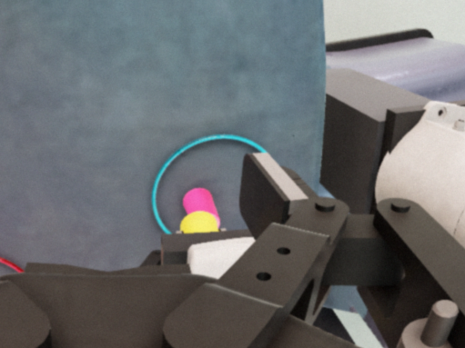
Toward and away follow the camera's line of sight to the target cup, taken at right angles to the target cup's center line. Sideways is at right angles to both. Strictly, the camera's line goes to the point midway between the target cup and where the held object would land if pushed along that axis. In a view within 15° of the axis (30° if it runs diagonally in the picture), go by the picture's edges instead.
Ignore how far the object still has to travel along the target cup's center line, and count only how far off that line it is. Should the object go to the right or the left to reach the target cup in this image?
The right
